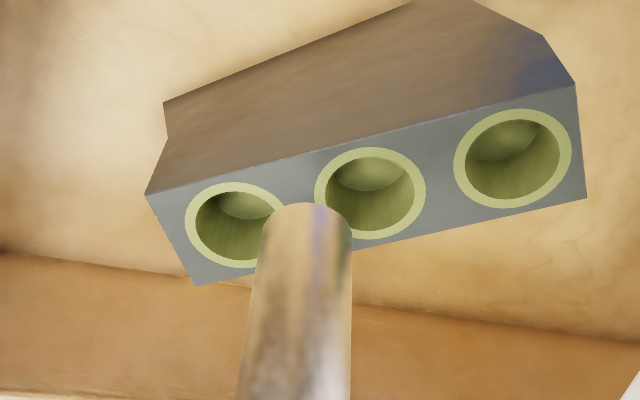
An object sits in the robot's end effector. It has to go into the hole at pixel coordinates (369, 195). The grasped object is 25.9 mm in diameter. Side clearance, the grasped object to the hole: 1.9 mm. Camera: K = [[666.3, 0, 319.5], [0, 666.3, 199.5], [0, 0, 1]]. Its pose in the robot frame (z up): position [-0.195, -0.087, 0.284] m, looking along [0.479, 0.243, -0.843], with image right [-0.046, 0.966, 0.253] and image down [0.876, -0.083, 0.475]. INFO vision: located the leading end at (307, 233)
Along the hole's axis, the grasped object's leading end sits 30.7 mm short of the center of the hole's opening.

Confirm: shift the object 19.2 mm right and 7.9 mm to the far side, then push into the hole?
Not yet. Tilt the object's rear end 6 degrees to the near side, pivoting on its leading end. Then make that move, and slide it straight in.
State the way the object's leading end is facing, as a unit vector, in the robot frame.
[-0.22, 0.28, -0.93]
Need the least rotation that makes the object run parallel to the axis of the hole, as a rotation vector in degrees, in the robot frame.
[-1, -6, -2]
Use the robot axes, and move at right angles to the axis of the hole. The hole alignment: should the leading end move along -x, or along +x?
+x
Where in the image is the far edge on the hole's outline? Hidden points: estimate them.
(368, 231)
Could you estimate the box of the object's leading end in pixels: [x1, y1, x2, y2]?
[262, 199, 352, 264]
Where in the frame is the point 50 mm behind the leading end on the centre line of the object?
(294, 384)
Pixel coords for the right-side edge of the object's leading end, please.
(352, 234)
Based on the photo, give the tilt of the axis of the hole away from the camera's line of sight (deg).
34 degrees
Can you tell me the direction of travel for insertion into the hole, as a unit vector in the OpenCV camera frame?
[0.02, -0.57, 0.82]
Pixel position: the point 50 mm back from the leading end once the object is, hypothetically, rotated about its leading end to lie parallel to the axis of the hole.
(298, 369)
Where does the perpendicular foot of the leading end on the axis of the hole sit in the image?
(373, 254)
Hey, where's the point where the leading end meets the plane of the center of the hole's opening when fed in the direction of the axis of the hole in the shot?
(311, 175)
